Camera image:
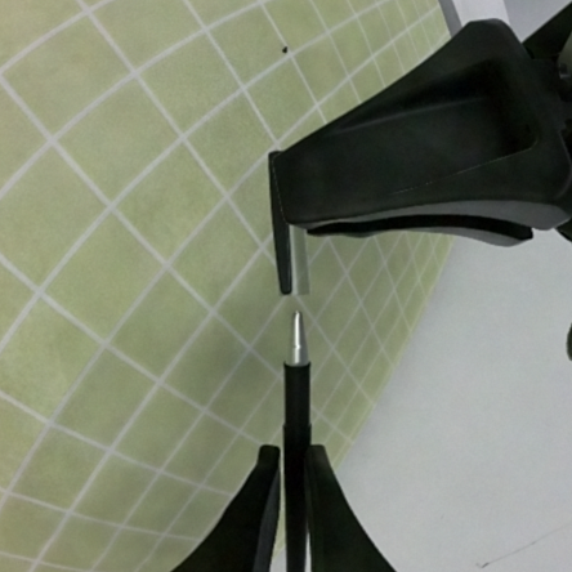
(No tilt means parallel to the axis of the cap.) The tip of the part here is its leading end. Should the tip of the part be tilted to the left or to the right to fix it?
The tip should be tilted to the left.
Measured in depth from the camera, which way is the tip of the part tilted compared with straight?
Toward the camera
